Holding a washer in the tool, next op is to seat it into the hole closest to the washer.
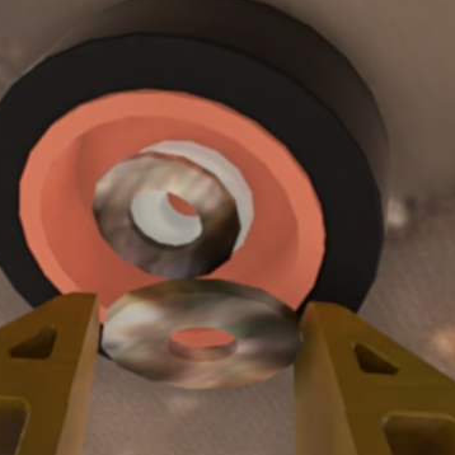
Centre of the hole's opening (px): (164, 232)
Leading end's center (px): (202, 331)
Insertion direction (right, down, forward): [0.23, -0.48, 0.85]
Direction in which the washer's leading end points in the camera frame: [0.00, -0.71, 0.70]
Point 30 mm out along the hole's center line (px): (91, 374)
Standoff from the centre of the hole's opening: 11.9 mm
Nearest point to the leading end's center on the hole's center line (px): (139, 281)
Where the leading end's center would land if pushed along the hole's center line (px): (221, 279)
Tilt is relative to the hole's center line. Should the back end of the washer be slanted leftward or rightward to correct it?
It should be slanted leftward.
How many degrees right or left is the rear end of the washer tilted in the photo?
17° right.
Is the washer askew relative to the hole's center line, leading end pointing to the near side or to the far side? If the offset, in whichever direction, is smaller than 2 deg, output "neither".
Near side
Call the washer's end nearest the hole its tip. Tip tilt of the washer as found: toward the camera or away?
As found, the tip is tilted 11° toward the camera.
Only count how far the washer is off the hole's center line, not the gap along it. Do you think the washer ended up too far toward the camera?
No
